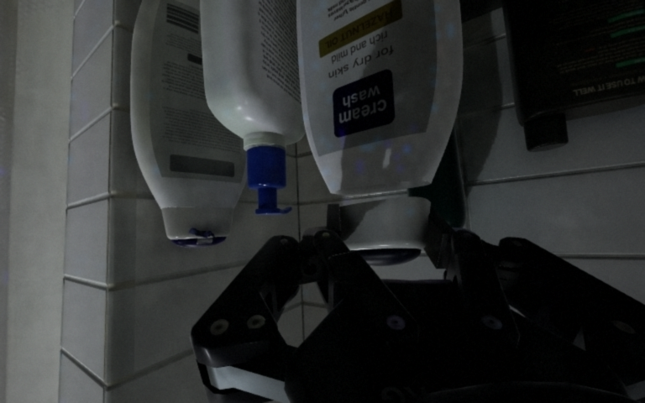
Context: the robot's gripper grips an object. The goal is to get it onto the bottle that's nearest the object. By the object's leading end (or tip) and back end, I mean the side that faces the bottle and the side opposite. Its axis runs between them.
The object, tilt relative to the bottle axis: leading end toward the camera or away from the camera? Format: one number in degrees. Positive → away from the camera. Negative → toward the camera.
10
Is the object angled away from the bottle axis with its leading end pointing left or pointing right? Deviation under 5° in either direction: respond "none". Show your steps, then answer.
Leading end at (378, 207)
30 mm back along its center line: (380, 257)
If it were straight, that would be at (381, 257)
The difference has a component of 0.9 px left
At about 1.73 px/mm, that's 0.9 / 1.73 = 0.5 mm
Its back end leans asin(0.5 / 30) = 1° that way, so its leading end points right
=> none
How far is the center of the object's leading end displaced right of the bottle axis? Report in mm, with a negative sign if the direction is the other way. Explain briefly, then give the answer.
Leading end at (378, 207), bottle at (377, 188)
Gap along the axis ≈ 11.2 mm
Pushed straight on, it lands at (376, 189)
Its miss has a component of 0.6 px left
Scale that way ≈ 1.68 px/mm
Offset = 0.6 / 1.68 = 0.4 mm
=> -0.4
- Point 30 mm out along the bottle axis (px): (380, 238)
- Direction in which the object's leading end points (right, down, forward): [0.01, -0.97, 0.26]
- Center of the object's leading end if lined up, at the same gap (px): (378, 207)
